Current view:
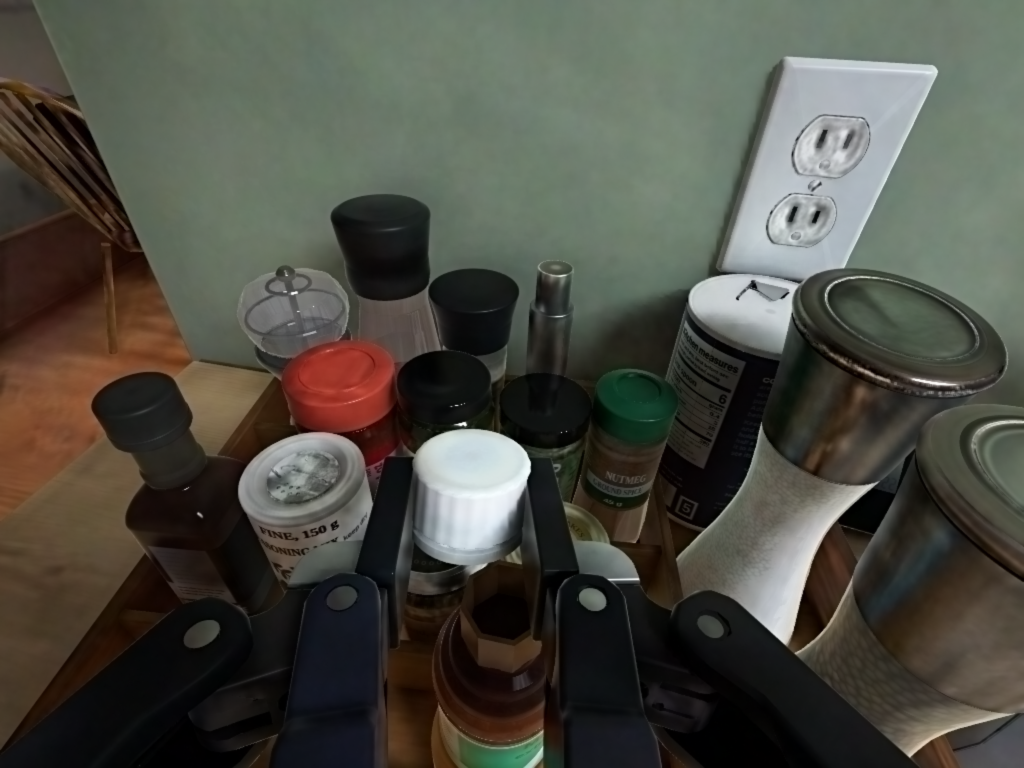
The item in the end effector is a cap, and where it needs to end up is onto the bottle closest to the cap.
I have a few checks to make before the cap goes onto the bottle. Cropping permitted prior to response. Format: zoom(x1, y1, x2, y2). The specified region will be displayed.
zoom(290, 340, 630, 680)
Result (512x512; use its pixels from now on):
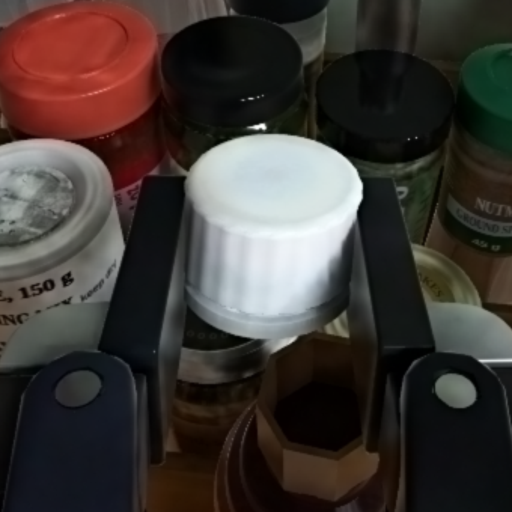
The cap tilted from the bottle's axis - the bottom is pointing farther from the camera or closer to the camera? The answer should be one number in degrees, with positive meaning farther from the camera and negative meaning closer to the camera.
-13
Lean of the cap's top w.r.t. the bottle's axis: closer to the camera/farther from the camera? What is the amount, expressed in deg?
13° farther
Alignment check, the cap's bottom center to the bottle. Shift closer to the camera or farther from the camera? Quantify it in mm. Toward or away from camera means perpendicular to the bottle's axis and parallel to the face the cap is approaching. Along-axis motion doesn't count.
7.3 mm closer
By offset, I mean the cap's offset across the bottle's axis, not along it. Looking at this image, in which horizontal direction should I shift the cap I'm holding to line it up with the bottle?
To the right.
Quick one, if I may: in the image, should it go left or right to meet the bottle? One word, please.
right
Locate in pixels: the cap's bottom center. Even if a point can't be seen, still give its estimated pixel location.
(269,272)
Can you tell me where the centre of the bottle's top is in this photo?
(324,390)
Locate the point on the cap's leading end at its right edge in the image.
(358,275)
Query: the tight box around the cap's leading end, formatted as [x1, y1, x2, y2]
[178, 217, 358, 340]
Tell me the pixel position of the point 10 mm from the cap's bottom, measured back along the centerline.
(271,224)
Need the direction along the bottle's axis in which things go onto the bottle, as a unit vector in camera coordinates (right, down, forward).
[-0.03, 0.78, 0.63]
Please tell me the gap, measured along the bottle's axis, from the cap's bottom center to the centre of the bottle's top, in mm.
25.1
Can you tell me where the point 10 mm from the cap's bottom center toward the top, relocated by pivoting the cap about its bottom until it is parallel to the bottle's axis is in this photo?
(268,234)
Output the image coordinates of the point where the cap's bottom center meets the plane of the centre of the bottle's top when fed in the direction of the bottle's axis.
(272,353)
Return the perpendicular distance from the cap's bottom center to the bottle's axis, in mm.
12.1
